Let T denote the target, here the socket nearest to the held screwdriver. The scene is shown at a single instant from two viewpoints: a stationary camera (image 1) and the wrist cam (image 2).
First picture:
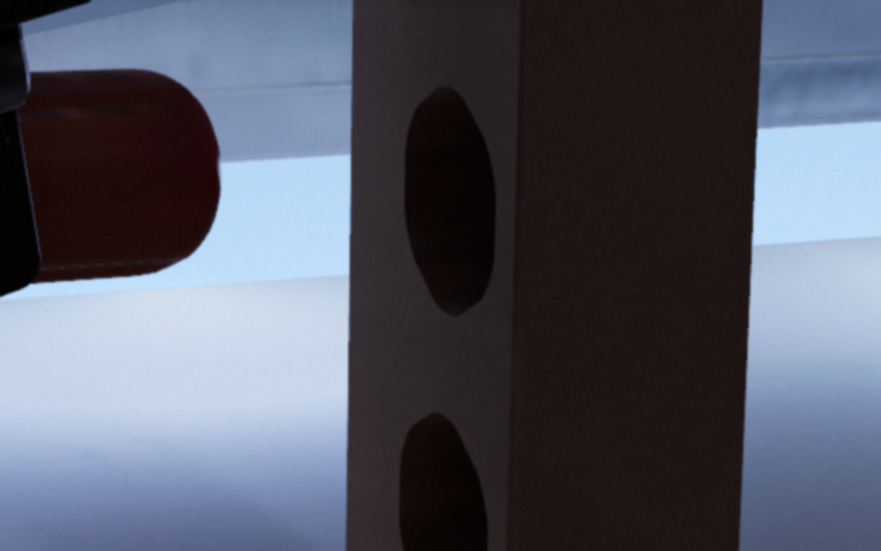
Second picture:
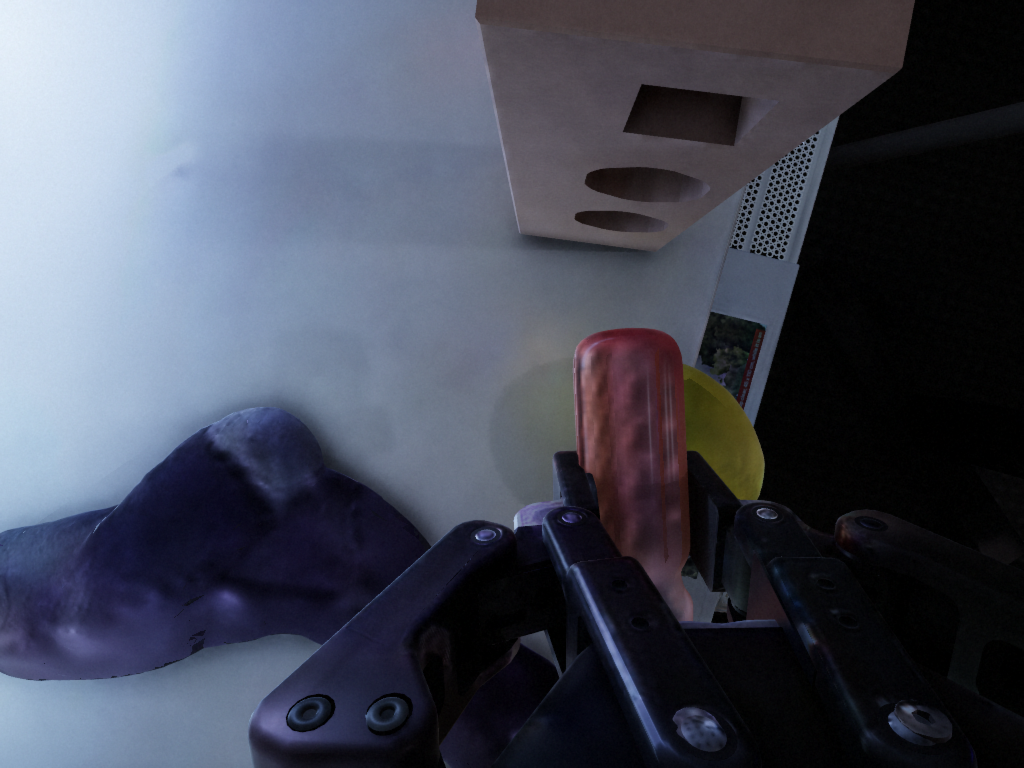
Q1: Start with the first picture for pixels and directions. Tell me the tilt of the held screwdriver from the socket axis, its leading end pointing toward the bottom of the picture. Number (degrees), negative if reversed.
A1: +1
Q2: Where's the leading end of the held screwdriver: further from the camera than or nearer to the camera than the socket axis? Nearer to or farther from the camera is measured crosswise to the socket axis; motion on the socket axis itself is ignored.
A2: Nearer
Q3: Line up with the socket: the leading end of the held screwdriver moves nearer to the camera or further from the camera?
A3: Further
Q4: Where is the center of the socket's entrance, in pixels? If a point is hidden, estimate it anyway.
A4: (448, 201)
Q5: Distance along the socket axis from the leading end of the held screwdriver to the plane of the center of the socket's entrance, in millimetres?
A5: 39.3 mm
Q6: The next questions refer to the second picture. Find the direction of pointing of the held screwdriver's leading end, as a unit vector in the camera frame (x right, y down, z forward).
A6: [-0.05, -1.00, -0.01]
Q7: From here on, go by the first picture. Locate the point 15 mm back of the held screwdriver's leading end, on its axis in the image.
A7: (102, 174)
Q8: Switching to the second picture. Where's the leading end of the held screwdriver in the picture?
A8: (624, 328)
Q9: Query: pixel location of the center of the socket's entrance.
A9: (645, 186)
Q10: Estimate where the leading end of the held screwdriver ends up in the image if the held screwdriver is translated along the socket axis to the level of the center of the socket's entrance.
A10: (647, 178)
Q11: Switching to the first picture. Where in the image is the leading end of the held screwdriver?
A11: (194, 169)
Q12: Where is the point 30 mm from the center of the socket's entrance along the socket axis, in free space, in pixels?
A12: (257, 217)
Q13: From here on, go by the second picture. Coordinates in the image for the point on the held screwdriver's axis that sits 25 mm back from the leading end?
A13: (629, 422)
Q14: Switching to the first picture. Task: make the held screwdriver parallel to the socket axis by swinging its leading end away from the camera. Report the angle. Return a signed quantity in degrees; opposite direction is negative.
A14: -12
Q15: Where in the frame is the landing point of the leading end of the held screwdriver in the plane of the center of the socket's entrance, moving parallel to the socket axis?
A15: (447, 149)
